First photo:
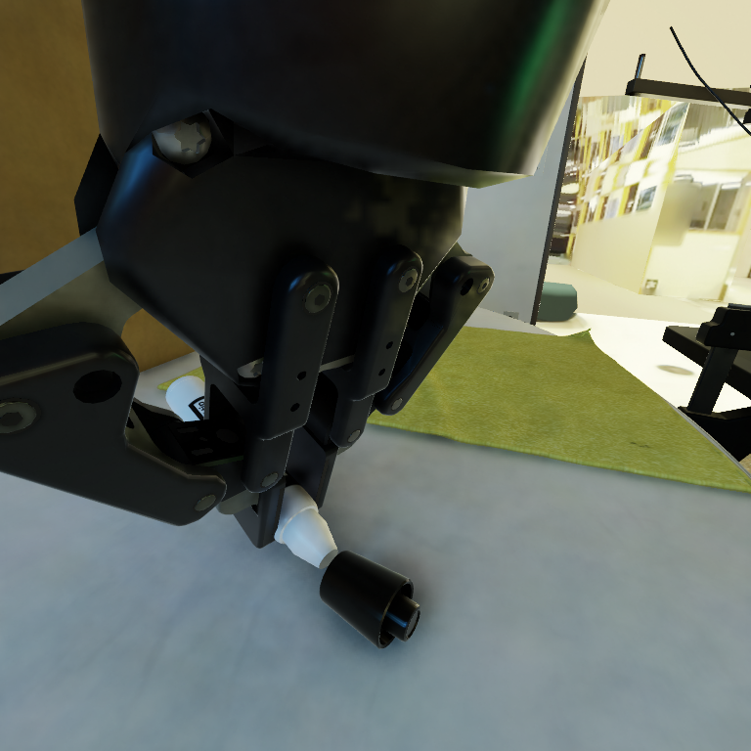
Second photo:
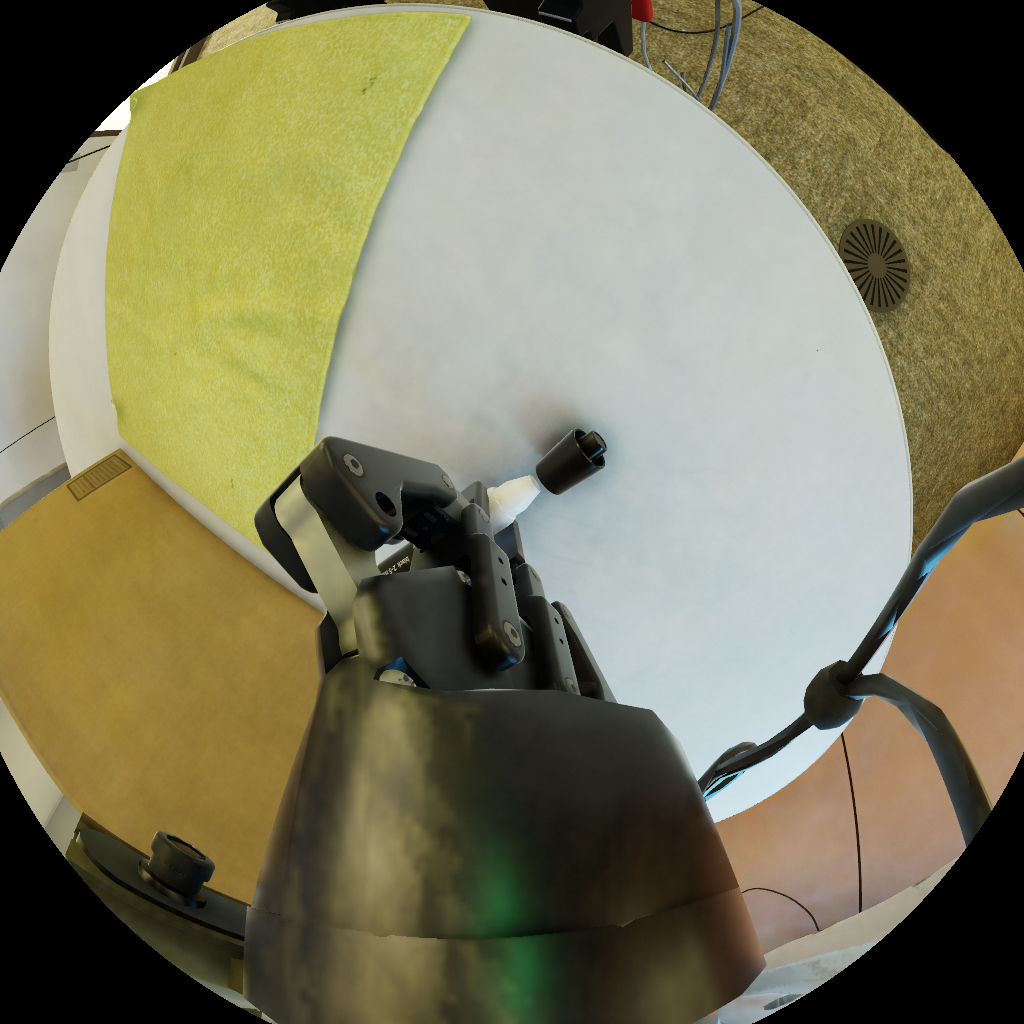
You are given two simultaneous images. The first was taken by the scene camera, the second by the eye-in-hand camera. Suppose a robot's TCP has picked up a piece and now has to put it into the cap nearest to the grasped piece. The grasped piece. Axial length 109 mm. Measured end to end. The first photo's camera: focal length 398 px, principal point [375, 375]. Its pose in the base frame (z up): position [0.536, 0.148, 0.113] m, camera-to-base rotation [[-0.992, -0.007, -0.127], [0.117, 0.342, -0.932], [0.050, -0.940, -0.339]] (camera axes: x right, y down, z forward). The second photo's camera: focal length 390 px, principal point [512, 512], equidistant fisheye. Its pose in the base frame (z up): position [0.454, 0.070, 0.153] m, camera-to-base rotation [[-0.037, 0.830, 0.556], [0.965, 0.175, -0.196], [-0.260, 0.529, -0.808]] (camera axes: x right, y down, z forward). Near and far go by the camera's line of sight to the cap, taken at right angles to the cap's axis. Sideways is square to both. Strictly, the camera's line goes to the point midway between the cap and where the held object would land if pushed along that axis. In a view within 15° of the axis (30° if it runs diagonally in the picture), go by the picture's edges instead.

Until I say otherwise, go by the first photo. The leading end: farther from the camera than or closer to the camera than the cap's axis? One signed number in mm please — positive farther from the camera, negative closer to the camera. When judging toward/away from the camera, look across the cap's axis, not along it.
0.5
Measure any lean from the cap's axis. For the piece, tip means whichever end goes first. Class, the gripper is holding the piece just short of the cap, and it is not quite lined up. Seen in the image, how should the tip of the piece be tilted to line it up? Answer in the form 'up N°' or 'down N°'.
up 15°
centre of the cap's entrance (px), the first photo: [336, 575]
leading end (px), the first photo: [328, 559]
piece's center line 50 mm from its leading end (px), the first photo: [249, 466]
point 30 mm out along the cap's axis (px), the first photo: [271, 533]
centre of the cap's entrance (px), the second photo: [549, 478]
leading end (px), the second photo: [535, 483]
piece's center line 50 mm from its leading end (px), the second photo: [446, 540]
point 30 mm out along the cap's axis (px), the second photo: [502, 514]
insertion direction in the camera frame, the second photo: [0.67, -0.51, -0.55]
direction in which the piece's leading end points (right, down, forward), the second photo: [0.81, -0.51, -0.30]
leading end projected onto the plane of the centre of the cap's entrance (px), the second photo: [544, 475]
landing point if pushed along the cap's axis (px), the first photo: [341, 567]
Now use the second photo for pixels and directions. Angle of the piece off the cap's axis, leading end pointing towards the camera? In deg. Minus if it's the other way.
-16
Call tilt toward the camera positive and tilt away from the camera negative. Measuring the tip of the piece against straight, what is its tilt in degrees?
-16°
